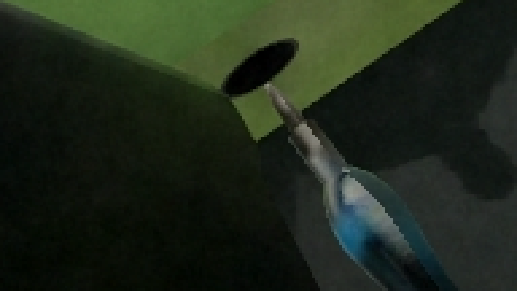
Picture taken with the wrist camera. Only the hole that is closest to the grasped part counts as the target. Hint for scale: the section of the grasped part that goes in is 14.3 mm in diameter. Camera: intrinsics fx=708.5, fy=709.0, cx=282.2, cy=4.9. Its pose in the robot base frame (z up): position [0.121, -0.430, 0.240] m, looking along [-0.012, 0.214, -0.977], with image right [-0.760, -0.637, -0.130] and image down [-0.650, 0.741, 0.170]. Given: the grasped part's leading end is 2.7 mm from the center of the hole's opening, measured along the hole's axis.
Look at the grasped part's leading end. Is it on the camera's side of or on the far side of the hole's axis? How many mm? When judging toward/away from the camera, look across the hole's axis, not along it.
Far side, 2.0 mm

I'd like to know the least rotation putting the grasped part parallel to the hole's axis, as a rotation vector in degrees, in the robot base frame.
[1, 6, 0]

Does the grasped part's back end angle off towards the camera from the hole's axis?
No

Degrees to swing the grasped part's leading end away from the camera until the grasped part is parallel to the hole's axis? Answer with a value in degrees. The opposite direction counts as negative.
5

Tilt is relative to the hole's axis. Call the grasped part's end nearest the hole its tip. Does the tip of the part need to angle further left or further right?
Further right

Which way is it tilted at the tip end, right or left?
left

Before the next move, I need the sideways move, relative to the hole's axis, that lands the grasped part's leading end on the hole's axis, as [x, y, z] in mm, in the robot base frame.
[0.6, -1.3, 1.5]

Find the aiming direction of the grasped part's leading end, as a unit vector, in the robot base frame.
[0.93, -0.11, -0.35]

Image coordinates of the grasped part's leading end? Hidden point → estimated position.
(266, 84)

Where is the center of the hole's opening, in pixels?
(259, 69)

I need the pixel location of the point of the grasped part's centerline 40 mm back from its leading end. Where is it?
(391, 250)

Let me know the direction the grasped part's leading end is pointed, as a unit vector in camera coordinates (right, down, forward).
[-0.59, -0.74, 0.31]

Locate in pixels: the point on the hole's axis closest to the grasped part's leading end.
(266, 79)

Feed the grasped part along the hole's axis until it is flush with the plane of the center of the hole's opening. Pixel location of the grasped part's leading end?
(259, 74)
